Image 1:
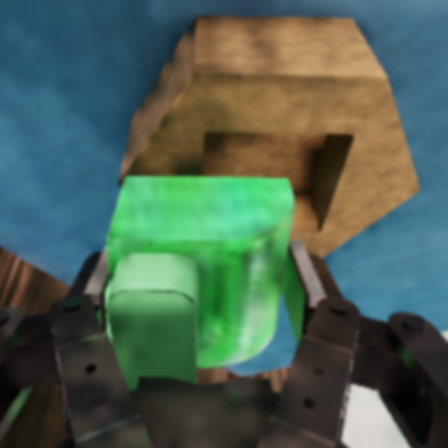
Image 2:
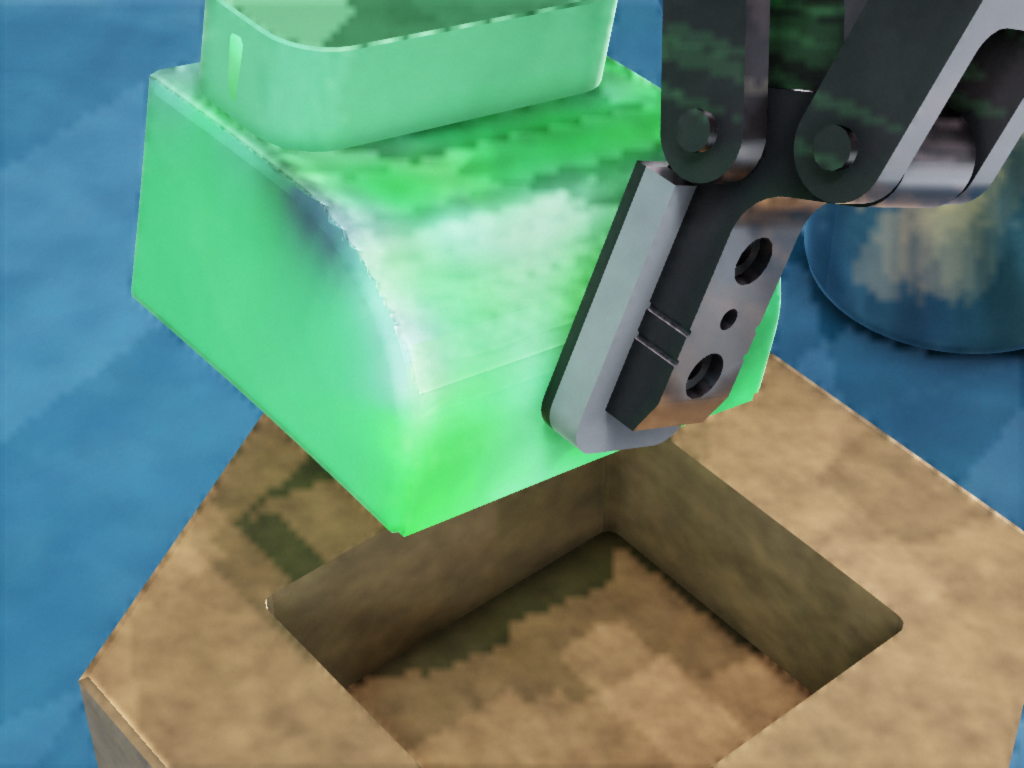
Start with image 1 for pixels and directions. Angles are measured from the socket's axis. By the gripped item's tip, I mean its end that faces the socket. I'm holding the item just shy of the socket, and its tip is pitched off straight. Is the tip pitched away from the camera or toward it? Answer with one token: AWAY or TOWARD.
AWAY

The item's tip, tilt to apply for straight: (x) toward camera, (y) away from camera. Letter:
x

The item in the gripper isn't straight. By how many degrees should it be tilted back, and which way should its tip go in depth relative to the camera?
12.2°, tip toward the camera

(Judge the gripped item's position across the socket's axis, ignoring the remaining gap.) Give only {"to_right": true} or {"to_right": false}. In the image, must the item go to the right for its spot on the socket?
{"to_right": true}

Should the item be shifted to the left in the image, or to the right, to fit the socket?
It should be shifted to the right.

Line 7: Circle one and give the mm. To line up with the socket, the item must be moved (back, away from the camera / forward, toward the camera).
Back, away from the camera, 3.4 mm

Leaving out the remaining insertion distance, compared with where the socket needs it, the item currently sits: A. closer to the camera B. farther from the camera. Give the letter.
A
